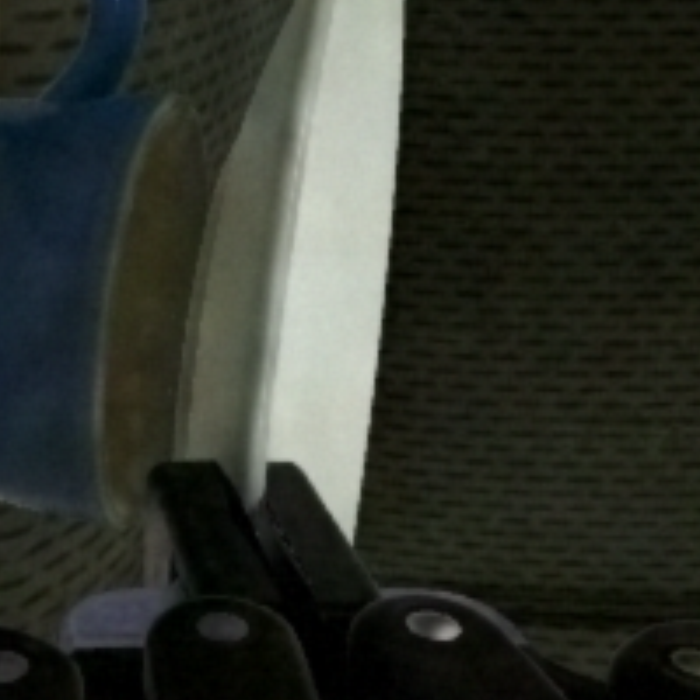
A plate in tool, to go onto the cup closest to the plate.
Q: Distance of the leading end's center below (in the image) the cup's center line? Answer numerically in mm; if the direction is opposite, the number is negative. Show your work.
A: Leading end at [224, 370], cup at [161, 314]
Gap along the axis ≈ 9.0 mm
Pushed straight on, it lands at [162, 362]
Its miss has a component of 48.2 px toward the bottom of the picture
Scale that way ≈ 6.9 px/mm
Offset = 48.2 / 6.9 = 7.0 mm
=> +7.0

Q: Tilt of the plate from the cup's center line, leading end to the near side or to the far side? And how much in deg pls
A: 0 degrees

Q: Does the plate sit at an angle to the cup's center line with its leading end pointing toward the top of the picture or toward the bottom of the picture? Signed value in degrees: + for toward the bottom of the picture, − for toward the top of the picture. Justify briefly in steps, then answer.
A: Leading end at [224, 370]
10 mm back along its center line: [295, 377]
If it were straight, that would be at [295, 378]
The difference has a component of 0.5 px toward the top of the picture
At about 7.04 px/mm, that's 0.5 / 7.04 = 0.1 mm
Its back end leans asin(0.1 / 10) = 1° that way, so its leading end points toward the bottom of the picture
=> +1
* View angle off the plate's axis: 81 degrees
